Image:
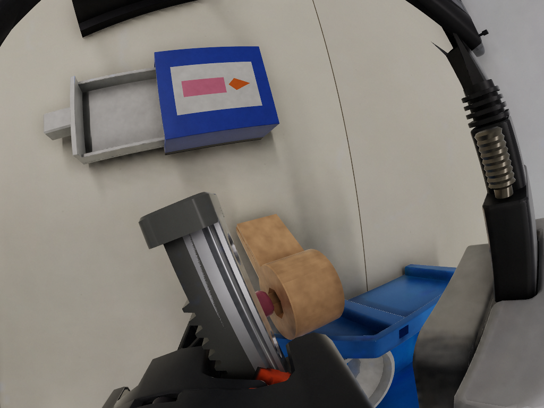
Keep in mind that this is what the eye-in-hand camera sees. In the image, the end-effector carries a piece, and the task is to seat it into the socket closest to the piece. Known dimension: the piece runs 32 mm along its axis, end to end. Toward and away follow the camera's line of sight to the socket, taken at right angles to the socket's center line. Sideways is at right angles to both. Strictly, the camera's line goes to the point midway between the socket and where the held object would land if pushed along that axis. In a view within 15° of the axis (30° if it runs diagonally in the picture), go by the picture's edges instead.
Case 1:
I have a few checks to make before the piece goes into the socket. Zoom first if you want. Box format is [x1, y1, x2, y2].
[230, 250, 330, 350]
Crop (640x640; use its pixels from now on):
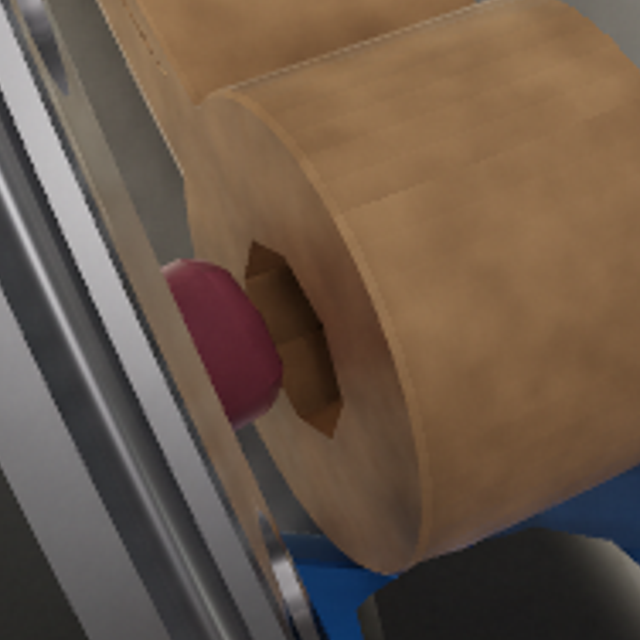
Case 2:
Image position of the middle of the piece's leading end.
(243, 324)
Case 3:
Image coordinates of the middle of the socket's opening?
(291, 339)
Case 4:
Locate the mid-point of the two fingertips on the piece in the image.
(59, 394)
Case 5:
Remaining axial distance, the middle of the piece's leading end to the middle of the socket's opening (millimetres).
2.7 mm
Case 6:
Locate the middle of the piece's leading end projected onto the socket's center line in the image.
(259, 351)
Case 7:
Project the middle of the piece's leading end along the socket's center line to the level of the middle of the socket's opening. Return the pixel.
(274, 313)
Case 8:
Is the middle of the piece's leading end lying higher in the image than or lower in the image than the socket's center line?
higher
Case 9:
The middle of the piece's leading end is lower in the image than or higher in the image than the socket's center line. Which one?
higher
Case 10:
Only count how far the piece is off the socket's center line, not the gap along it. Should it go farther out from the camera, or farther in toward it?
Farther in toward the camera, 1.7 mm.
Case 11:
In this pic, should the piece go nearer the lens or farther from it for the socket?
Nearer
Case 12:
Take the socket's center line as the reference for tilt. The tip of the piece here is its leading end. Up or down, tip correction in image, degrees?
Down 9°
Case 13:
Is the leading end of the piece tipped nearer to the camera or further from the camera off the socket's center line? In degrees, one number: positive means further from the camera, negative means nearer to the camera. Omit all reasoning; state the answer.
0
